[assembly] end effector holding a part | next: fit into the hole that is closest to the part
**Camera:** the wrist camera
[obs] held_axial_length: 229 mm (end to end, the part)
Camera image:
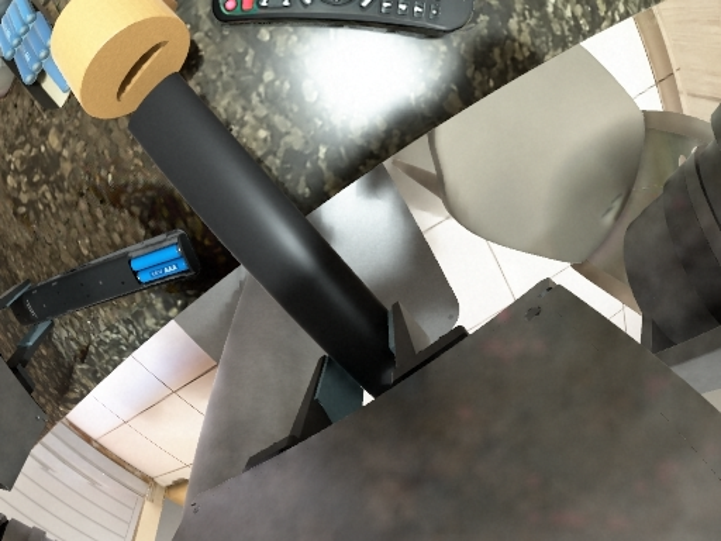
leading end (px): (147, 100)
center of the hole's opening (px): (137, 70)
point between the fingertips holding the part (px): (375, 352)
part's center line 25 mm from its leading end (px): (175, 134)
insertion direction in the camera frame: [-0.65, -0.74, -0.15]
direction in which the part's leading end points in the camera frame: [-0.64, -0.73, -0.23]
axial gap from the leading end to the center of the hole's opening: 17.9 mm
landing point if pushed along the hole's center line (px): (131, 79)
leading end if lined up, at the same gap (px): (154, 91)
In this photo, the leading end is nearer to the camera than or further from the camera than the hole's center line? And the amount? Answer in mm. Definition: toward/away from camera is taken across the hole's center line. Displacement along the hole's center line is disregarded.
2.8 mm further
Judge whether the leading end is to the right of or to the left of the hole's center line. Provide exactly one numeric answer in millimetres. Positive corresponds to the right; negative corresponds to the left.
-5.2
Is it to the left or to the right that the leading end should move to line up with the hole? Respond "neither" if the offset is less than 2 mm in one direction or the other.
right
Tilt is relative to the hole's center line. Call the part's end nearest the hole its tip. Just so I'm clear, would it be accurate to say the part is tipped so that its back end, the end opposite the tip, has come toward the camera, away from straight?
No
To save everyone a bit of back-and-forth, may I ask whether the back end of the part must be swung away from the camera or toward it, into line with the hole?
Toward
